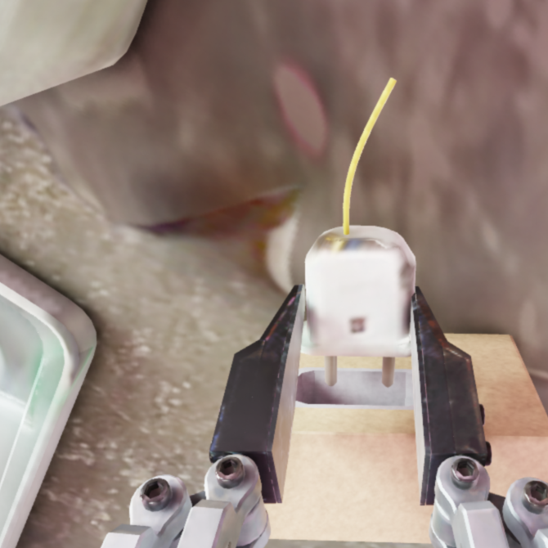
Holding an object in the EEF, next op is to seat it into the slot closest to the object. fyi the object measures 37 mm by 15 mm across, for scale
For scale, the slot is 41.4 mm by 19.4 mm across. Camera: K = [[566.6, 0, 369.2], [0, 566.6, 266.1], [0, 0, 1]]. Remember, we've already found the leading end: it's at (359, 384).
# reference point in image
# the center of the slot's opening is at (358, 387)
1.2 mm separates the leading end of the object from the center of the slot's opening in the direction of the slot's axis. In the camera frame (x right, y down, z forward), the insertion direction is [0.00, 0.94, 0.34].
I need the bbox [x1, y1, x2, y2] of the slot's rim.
[291, 370, 425, 405]
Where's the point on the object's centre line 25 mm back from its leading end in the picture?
(360, 318)
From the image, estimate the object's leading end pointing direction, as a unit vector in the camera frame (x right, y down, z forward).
[-0.02, 0.87, 0.49]
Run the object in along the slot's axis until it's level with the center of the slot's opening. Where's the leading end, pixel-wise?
(359, 388)
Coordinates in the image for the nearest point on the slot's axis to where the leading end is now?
(358, 383)
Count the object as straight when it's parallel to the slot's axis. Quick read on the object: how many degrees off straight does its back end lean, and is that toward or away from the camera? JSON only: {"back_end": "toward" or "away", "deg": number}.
{"back_end": "toward", "deg": 9}
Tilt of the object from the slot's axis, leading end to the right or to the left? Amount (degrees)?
0°
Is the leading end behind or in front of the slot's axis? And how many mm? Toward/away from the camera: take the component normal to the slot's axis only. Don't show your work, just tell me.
1 mm in front
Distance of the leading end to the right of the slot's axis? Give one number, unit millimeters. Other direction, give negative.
0
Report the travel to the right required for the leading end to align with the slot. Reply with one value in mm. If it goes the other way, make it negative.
0
